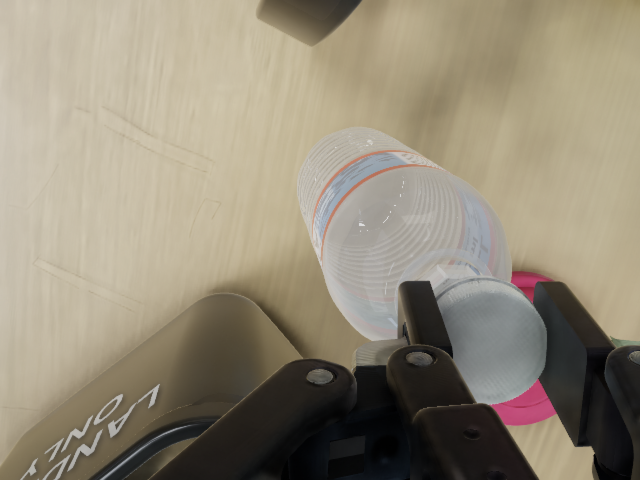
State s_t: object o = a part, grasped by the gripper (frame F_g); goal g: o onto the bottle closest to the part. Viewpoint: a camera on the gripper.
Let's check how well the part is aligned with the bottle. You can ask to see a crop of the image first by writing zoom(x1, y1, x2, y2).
zoom(330, 170, 590, 430)
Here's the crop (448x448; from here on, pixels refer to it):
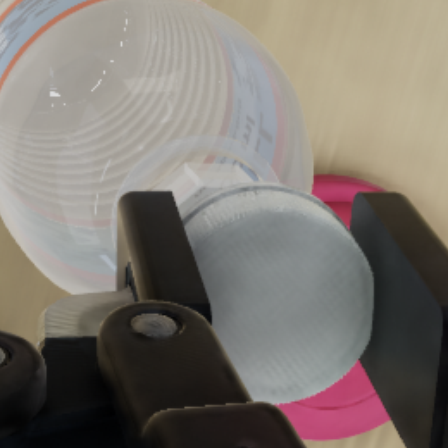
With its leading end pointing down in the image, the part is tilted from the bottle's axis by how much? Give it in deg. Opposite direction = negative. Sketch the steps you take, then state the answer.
Leading end at (256, 279)
10 mm back along its center line: (270, 303)
If it were straight, that would be at (280, 309)
The difference has a component of 5.7 px up in the image
At about 6.89 px/mm, that's 5.7 / 6.89 = 0.8 mm
Its rear end leans asin(0.8 / 10) = 5° that way, so its leading end points down in the image
=> 5
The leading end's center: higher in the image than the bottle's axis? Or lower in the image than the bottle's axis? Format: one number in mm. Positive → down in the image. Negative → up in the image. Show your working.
Leading end at (256, 279), bottle at (217, 243)
Gap along the axis ≈ 26.2 mm
Pushed straight on, it lands at (203, 215)
Its miss has a component of 27.9 px up in the image
Scale that way ≈ 5.74 px/mm
Offset = 27.9 / 5.74 = 4.9 mm
=> -4.9
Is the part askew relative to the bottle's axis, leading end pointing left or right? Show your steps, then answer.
Leading end at (256, 279)
10 mm back along its center line: (270, 303)
If it were straight, that would be at (280, 309)
The difference has a component of 10.0 px left
At about 7.24 px/mm, that's 10.0 / 7.24 = 1.4 mm
Its rear end leans asin(1.4 / 10) = 8° that way, so its leading end points right
=> Right
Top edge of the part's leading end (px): (260, 180)
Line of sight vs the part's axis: 21 deg
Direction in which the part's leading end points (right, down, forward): [0.03, -0.19, 0.98]
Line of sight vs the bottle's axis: 27 deg
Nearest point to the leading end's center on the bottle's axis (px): (271, 310)
